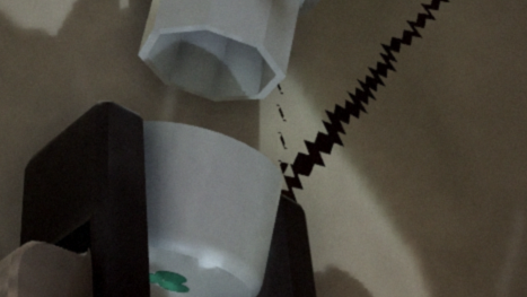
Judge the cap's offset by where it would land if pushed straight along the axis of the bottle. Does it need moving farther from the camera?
No.
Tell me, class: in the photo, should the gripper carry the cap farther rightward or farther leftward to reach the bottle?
It should carry it farther leftward.
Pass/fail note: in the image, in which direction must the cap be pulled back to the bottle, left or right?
Left
